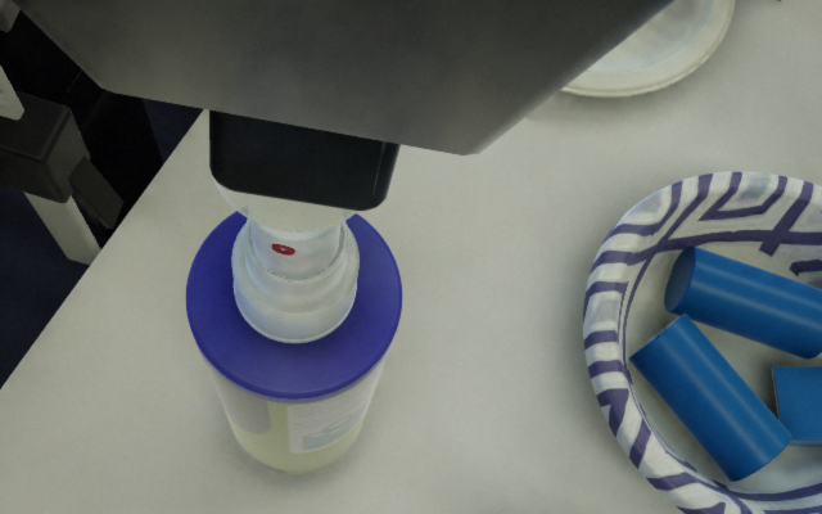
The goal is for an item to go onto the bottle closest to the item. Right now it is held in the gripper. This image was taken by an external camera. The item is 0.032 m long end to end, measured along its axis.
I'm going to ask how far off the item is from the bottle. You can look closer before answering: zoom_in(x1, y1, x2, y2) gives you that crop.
zoom_in(100, 80, 430, 410)
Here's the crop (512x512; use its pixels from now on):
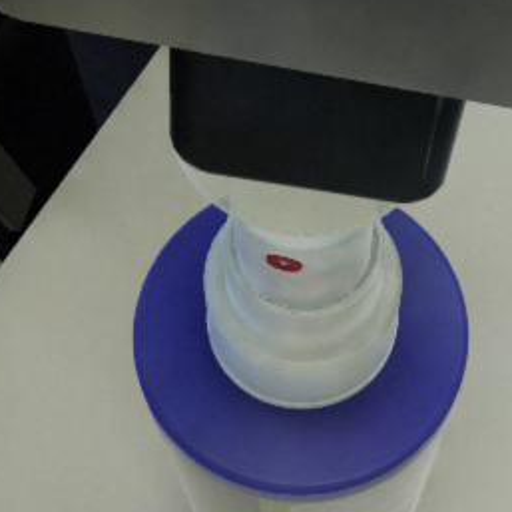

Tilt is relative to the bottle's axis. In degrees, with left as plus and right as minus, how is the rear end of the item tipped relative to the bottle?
-6°

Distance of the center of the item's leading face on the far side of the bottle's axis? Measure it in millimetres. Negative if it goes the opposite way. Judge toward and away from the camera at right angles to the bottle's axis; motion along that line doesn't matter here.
-6

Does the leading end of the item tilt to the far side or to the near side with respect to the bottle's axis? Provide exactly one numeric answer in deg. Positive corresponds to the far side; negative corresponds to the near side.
-10

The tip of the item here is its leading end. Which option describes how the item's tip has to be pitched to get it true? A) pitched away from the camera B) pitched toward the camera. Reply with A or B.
A

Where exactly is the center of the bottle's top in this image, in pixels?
[302, 181]

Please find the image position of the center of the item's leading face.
[300, 131]

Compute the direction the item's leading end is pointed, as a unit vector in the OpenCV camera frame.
[-0.22, 0.51, 0.83]

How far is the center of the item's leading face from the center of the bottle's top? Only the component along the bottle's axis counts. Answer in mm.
25 mm

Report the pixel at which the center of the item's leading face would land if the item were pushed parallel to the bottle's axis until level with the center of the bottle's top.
[301, 231]

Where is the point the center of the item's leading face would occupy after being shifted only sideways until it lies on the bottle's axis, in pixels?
[302, 75]
